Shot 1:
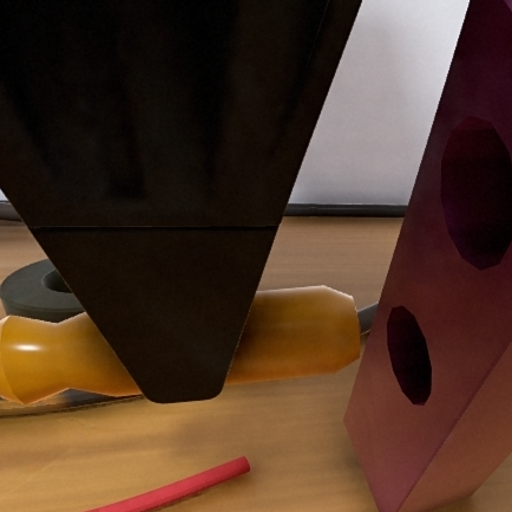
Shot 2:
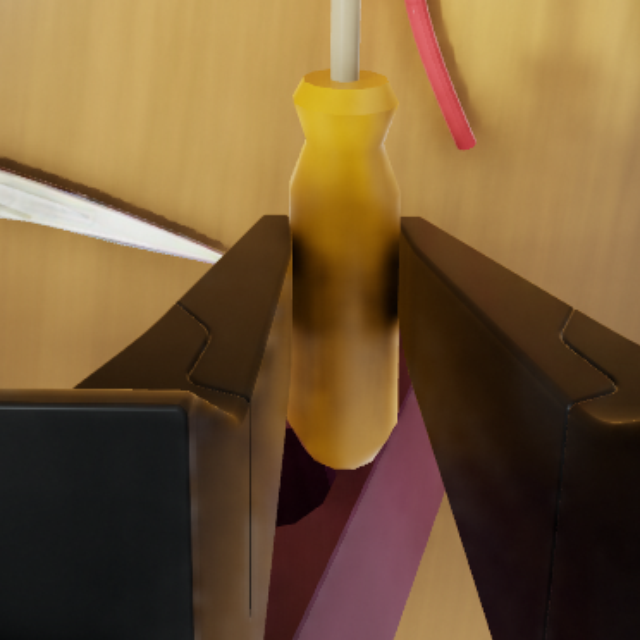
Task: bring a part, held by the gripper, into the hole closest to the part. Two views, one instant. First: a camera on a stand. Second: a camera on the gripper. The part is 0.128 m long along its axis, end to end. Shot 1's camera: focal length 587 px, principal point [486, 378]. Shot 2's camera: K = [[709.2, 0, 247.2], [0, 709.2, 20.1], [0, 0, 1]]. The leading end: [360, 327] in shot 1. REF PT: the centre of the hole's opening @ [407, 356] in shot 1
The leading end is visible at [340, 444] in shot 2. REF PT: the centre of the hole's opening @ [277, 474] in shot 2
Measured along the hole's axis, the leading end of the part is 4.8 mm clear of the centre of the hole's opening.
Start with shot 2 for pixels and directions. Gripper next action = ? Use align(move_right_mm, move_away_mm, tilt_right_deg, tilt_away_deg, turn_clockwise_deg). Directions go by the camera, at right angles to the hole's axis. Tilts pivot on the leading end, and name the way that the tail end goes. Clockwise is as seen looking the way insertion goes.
align(-10.7, 3.4, -13, 1, 0)
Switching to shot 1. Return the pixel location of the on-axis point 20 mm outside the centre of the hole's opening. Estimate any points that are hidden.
[300, 381]
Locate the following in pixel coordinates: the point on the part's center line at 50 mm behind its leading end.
[58, 356]
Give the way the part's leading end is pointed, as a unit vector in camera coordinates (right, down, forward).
[0.94, -0.12, 0.31]
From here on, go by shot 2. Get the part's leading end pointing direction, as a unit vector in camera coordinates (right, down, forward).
[0.01, 0.99, 0.17]
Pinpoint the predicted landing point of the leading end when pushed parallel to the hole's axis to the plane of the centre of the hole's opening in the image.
[346, 471]
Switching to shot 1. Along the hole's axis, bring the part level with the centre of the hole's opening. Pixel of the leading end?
[383, 322]
